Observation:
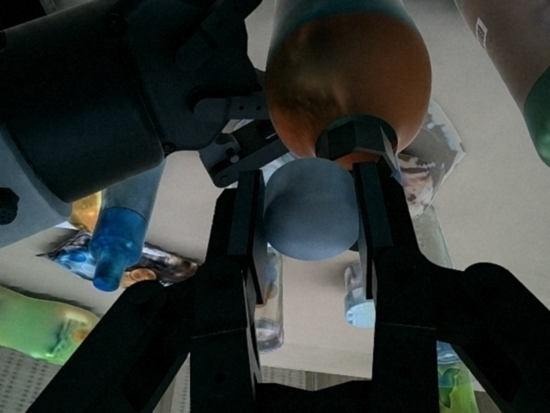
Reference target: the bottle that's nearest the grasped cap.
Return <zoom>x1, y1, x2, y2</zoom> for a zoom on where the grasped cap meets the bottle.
<zoom>150, 30, 440, 320</zoom>
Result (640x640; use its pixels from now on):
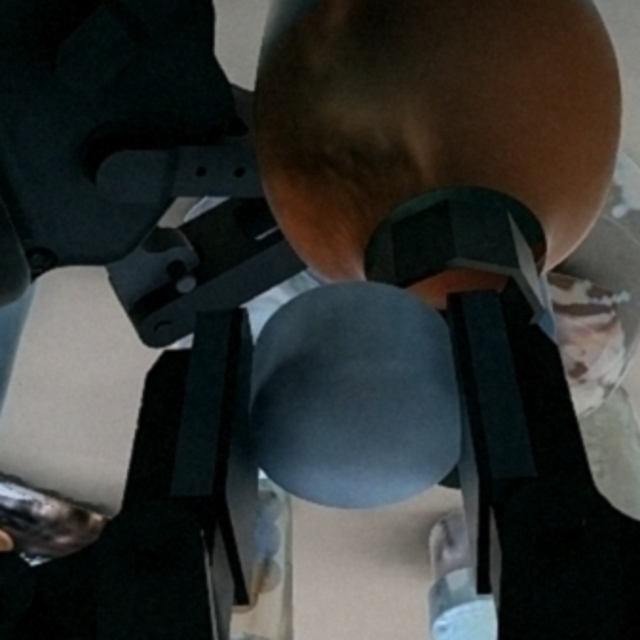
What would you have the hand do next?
Swing the grasped cap's tail end 3.3° to the far side, pivoting on its leading end. Shift the grasped cap 16 mm right and 1 mm to the near side. Then push it straight on.
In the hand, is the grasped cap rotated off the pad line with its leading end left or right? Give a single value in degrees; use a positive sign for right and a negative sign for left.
-0.2
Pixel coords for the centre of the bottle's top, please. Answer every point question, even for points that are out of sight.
(460, 321)
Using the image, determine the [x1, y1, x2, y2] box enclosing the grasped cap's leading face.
[253, 277, 455, 427]
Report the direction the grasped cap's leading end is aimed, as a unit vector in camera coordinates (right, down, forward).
[0.03, -0.69, 0.72]
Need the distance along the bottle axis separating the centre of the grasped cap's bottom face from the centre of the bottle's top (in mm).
4
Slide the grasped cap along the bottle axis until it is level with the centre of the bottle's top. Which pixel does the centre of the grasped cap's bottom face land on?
(352, 340)
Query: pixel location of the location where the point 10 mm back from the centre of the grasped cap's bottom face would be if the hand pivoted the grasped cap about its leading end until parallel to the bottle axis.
(357, 407)
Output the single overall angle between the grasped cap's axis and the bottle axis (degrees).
3.3
